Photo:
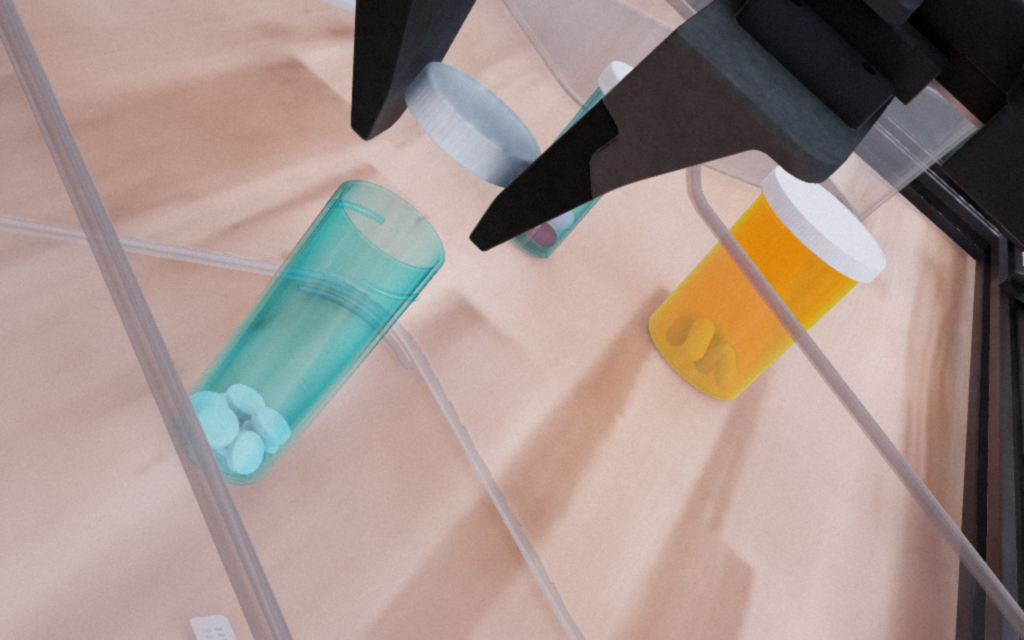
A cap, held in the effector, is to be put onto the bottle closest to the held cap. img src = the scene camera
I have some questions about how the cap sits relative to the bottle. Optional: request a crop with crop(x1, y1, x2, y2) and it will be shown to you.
crop(270, 0, 600, 330)
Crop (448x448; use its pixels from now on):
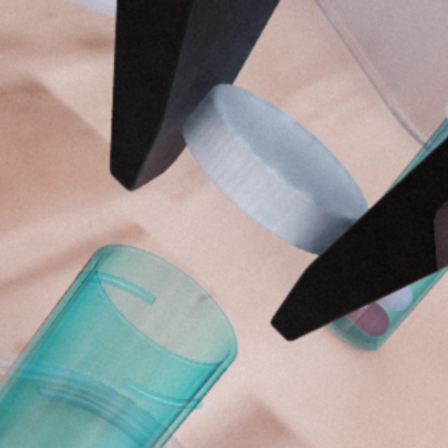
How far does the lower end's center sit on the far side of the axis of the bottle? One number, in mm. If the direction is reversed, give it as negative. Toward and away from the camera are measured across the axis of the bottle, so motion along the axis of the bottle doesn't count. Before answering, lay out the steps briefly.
Lower end at (261, 187), bottle at (166, 304)
Gap along the axis ≈ 16.4 mm
Pushed straight on, it lands at (191, 276)
Its miss has a component of 37.3 px away from the camera
Scale that way ≈ 3.23 px/mm
Offset = 37.3 / 3.23 = 11.5 mm
Final answer: 11.5
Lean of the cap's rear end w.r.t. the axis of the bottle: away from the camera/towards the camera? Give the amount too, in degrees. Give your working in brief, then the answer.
If it were straight, the cap would be seen about 69° from end-on
It's seen about 73° from end-on
Its rear end leans 73 - 69 = 4° away from the camera, so its lower end points towards the camera
Final answer: 4° away
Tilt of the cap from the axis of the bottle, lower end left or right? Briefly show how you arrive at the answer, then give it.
Lower end at (261, 187)
10 mm back along its center line: (309, 130)
If it were straight, that would be at (306, 130)
The difference has a component of 2.5 px right
At about 7.78 px/mm, that's 2.5 / 7.78 = 0.3 mm
Its rear end leans asin(0.3 / 10) = 2° that way, so its lower end points left
Final answer: Left
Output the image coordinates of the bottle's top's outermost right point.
(236, 359)
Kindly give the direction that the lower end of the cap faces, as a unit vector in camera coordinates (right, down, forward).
[-0.63, 0.68, 0.37]
